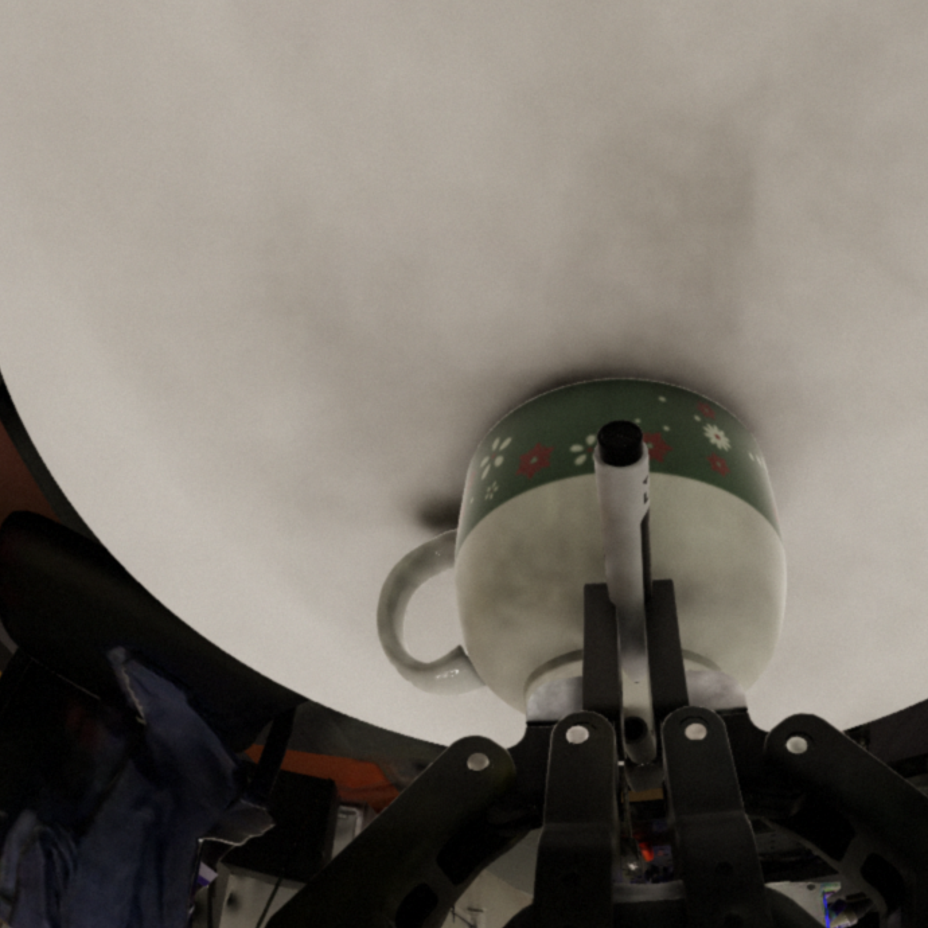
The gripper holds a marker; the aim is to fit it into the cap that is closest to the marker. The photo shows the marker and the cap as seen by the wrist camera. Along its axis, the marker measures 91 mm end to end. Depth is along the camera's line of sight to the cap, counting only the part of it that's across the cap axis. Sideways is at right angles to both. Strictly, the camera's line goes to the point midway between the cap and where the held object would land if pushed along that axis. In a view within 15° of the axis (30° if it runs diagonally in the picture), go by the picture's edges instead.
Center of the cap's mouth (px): (631, 729)
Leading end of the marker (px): (636, 682)
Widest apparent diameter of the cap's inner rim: 23 px
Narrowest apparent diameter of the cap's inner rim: 20 px
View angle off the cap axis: 27°
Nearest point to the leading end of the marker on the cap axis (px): (607, 681)
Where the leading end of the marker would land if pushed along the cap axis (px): (658, 730)
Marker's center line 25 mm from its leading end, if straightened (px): (616, 636)
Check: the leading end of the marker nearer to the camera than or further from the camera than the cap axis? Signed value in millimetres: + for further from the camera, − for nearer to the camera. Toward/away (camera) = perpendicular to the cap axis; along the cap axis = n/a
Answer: -4.2
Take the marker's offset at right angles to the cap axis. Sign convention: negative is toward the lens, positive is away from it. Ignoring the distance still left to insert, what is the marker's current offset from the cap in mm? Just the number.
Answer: -4.2
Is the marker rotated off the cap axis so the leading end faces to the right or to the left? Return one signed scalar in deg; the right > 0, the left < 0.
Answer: -9
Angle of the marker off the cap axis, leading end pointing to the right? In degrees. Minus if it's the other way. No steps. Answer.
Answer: -9
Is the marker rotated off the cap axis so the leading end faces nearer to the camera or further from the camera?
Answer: Further
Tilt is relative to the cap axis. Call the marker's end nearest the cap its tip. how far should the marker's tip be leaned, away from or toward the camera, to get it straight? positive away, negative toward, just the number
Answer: -4°
